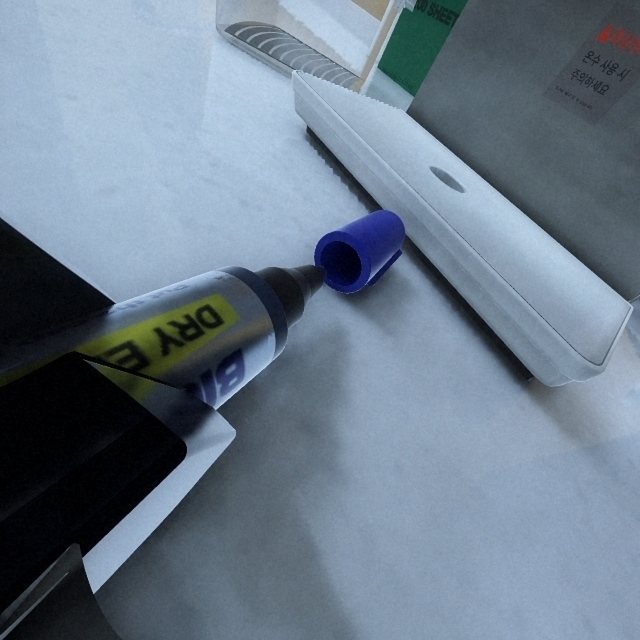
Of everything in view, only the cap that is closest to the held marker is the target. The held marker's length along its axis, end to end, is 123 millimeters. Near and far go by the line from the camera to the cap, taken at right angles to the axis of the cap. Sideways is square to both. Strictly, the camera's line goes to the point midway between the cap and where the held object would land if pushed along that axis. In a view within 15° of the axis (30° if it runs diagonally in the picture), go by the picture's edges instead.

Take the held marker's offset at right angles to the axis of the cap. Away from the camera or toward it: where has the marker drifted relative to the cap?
Toward it

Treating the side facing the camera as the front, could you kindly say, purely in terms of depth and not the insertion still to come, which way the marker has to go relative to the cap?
Toward the back

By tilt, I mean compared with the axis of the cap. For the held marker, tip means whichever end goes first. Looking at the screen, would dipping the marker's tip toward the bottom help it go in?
No

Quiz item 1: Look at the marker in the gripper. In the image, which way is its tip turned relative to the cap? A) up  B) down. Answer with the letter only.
B

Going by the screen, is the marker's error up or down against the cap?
The error is up on the screen.

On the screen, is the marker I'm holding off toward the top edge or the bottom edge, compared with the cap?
top

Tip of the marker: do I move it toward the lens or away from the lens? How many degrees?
Toward the lens, 7°
